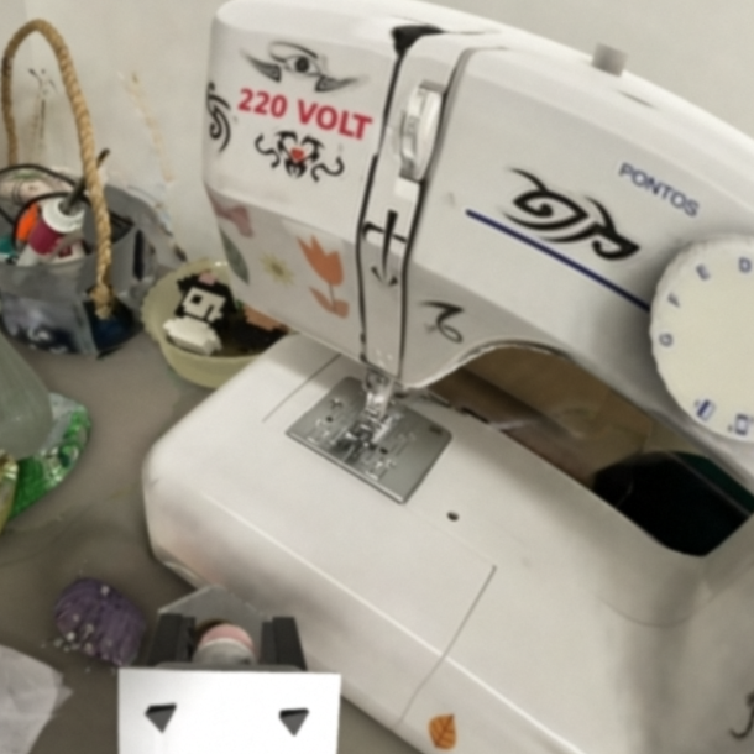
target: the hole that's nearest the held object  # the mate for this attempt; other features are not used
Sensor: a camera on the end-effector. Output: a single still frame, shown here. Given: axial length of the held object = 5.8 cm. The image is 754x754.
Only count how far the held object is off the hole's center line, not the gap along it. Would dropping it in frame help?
Yes
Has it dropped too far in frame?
No
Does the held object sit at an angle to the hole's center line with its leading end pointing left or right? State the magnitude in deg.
right, 8°
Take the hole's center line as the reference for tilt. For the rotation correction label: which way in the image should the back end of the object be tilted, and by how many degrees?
Right, 8°
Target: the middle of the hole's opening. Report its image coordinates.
(215, 649)
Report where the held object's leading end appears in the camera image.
(225, 653)
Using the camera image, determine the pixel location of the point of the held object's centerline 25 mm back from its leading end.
(225, 661)
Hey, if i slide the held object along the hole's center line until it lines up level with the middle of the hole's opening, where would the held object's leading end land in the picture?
(215, 645)
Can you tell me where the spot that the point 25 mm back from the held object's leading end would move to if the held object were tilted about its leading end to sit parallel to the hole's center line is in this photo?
(236, 660)
